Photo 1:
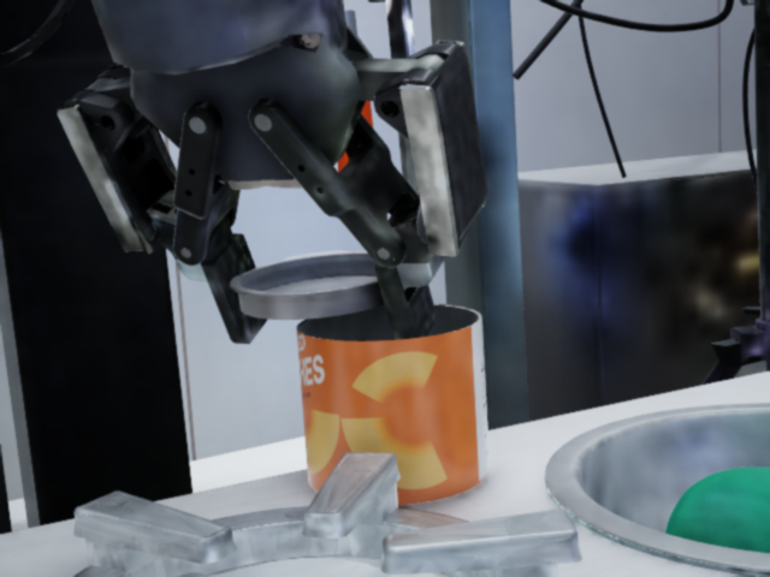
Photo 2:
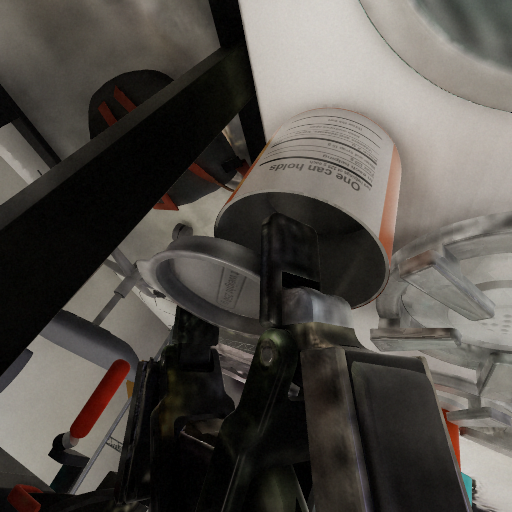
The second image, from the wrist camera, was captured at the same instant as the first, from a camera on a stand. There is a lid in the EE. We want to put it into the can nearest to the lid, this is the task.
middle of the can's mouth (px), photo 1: (389, 321)
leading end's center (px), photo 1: (323, 297)
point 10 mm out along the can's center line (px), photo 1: (387, 293)
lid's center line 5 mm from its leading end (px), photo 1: (322, 284)
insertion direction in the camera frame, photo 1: [0.06, 0.98, 0.17]
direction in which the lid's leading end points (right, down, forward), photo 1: [0.11, 0.97, 0.22]
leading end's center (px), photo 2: (231, 283)
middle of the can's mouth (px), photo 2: (293, 261)
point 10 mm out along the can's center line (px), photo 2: (284, 283)
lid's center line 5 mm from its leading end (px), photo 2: (227, 293)
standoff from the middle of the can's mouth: 7 mm
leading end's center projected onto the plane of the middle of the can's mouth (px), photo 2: (237, 271)
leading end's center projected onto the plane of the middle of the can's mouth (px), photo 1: (325, 315)
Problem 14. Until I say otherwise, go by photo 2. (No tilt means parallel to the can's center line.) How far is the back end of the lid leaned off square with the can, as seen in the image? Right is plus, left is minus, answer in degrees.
3°
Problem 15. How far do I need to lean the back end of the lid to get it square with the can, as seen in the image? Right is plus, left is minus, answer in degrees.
-3°
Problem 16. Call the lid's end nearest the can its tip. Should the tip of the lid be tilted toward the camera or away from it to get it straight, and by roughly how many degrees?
Away from the camera, 3°
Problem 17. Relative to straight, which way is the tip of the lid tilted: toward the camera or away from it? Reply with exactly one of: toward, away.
toward
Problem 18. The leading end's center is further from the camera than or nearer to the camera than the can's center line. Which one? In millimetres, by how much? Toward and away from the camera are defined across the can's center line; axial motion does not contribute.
23 mm further
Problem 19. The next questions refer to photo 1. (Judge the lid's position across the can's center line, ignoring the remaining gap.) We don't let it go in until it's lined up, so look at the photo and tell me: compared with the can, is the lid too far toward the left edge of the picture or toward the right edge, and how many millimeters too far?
Toward the left edge, 22 mm
